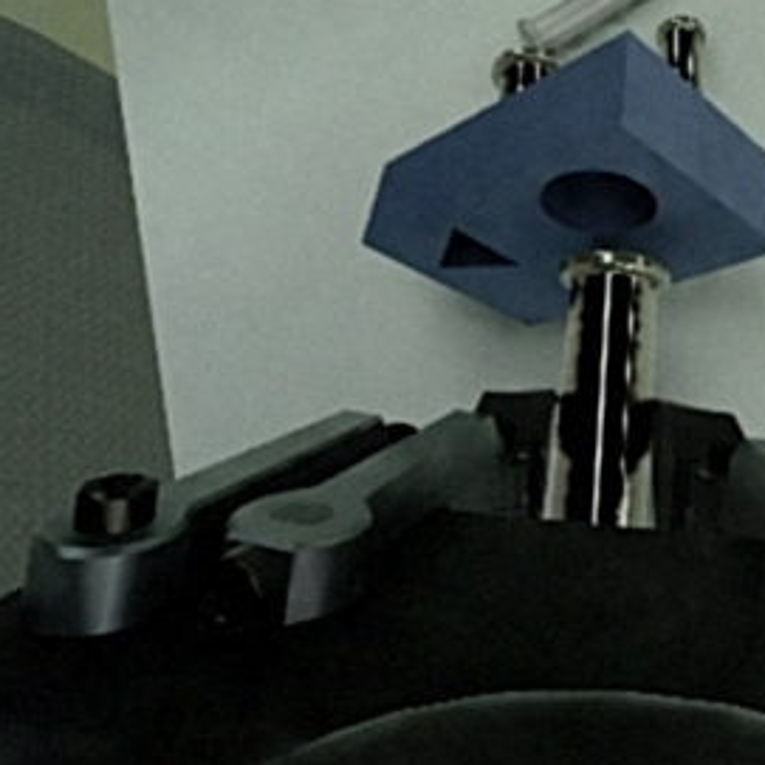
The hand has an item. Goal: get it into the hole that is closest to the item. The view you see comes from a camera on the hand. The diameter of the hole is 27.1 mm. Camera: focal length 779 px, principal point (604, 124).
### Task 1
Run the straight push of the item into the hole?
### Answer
Not yet. Tilt the item's back end 8° toward the viewer, pivoting on its leading end. Move the item 5.3 mm to the left and 12.8 mm toward the viewer. Then push it straight in.
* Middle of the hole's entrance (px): (597, 204)
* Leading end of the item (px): (615, 268)
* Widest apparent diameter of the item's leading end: 109 px
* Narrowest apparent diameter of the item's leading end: 37 px
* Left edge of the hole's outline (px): (538, 198)
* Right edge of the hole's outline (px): (657, 209)
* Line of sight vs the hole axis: 58°
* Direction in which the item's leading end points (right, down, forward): [0.08, -0.87, 0.49]
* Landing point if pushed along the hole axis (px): (617, 233)
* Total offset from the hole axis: 13.9 mm
